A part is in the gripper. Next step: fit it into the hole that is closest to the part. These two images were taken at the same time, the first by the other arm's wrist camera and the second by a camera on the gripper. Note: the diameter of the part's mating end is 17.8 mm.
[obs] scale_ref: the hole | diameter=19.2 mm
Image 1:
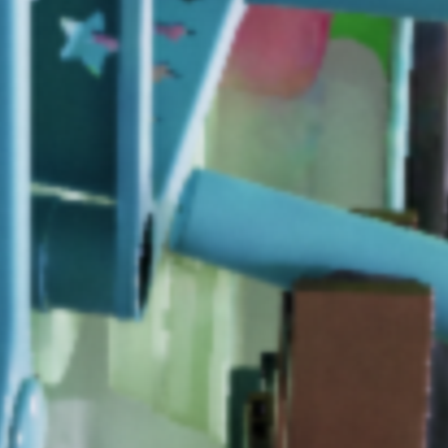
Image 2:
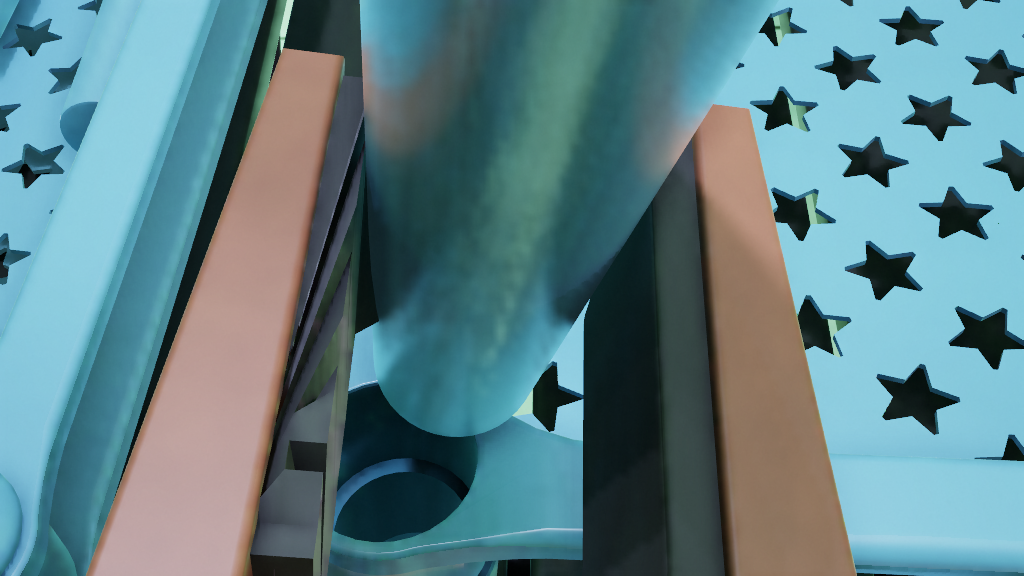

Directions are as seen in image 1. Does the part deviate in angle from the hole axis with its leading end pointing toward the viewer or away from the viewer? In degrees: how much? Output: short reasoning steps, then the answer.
If it were straight, the part would be seen about 83° from end-on
It's seen about 99° from end-on
Its tail end leans 99 - 83 = 16° away from the viewer, so its leading end points toward the viewer
Final answer: toward, 16°
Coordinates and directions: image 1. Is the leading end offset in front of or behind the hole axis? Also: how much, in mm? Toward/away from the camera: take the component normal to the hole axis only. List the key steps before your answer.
Image 1: leading end at (179, 207), hole at (146, 263)
Image 2: leading end at (455, 359), hole at (386, 457)
Let g be the gap along the axis, d the offset away from image 1's camera, and s the offset downward in image 1
s ≈ -11.5 mm
In image 1 it looks 5.4 mm out along the axis: 0.99 g + 0.14 d = 5.4
In image 2 it looks 9.3 mm across the axis (right is positive): 0.7 d - 0.72 s = 9.3
Solving: g = 5.2 mm, d = 1.5 mm
Final answer: behind, 1.5 mm
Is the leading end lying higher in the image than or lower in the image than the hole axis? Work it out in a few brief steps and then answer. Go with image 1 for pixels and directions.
Leading end at (179, 207), hole at (146, 263)
Gap along the axis ≈ 5.3 mm
Pushed straight in, it lands at (152, 204)
Its miss has a component of 59.0 px toward the top of the picture
Scale that way ≈ 5.13 px/mm
Offset = 59.0 / 5.13 = 11.5 mm
Final answer: higher
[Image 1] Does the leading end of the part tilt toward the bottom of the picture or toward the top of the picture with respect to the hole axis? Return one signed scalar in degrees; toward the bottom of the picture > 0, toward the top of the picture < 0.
-11
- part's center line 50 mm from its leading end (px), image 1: (415, 281)
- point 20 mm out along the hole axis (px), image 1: (247, 273)
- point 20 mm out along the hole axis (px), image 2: (364, 350)
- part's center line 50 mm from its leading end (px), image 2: (509, 159)
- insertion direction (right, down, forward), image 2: [0.02, 0.61, 0.79]
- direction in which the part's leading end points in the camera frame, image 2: [-0.12, 0.33, 0.94]
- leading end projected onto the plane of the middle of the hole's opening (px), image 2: (457, 386)
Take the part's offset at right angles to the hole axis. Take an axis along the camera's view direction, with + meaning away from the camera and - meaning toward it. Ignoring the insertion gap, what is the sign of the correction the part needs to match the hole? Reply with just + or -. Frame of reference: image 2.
-
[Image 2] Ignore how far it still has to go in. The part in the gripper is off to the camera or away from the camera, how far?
Away from the camera, 7.5 mm.
